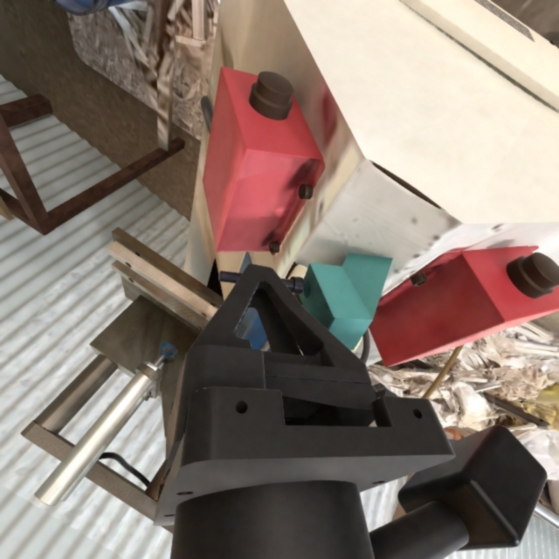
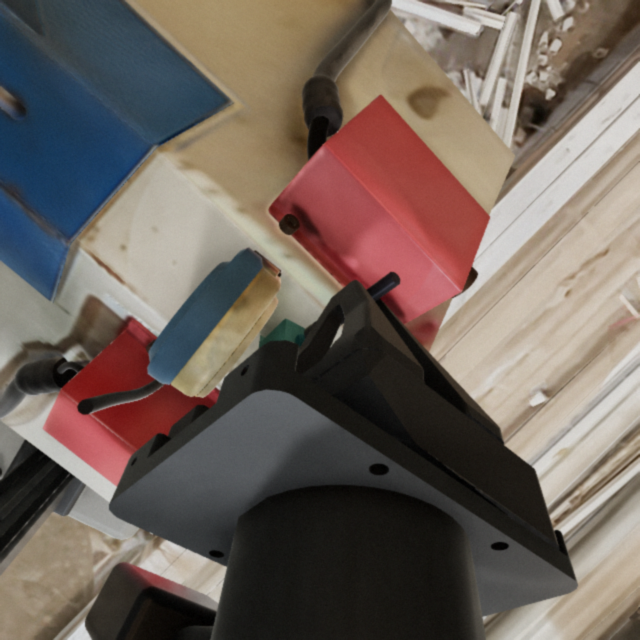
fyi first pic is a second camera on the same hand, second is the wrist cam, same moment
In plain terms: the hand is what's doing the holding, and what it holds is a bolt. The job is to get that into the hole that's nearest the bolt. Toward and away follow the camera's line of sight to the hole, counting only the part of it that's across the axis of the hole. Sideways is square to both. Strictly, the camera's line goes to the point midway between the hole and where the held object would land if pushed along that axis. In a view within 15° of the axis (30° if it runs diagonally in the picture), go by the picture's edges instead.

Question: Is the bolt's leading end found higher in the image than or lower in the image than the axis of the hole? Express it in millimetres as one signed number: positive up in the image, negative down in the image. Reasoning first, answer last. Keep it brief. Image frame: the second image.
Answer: Leading end at (312, 337), hole at (305, 344)
Gap along the axis ≈ 3.7 mm
Pushed straight in, it lands at (307, 342)
Its miss has a component of 0.7 px up in the image
Scale that way ≈ 2.31 px/mm
Offset = 0.7 / 2.31 = 0.3 mm
Final answer: 0.3
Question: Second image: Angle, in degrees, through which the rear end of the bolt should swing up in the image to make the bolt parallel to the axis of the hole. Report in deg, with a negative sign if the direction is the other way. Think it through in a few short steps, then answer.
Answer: Leading end at (312, 337)
30 mm back along its center line: (361, 301)
If it were straight, that would be at (357, 297)
The difference has a component of 5.8 px down in the image
At about 2.53 px/mm, that's 5.8 / 2.53 = 2.3 mm
Its rear end leans asin(2.3 / 30) = 4° that way, so its leading end points up in the image
Final answer: 4
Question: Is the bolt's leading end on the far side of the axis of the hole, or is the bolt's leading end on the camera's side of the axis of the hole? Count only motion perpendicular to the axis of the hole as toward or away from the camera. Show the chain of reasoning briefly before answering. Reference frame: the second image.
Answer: The second image: leading end at (312, 337), hole at (305, 344)
The first image: leading end at (301, 285), hole at (307, 289)
Let g be the gap along the axis, d the offset away from the second image's camera, and s the offset downward in the second image
s ≈ -0.3 mm
In the second image it looks 4.3 mm out along the axis: 0.78 g + 0.62 d = 4.3
In the first image it looks -2.0 mm across the axis (down is positive): -0.95 d - 0.3 s = -2.0
Solving: g = 3.8 mm, d = 2.2 mm
Final answer: far side
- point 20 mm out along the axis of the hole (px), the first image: (274, 286)
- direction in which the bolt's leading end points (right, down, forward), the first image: [0.93, 0.12, 0.36]
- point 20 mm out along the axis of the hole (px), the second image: (334, 319)
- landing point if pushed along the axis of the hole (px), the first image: (306, 286)
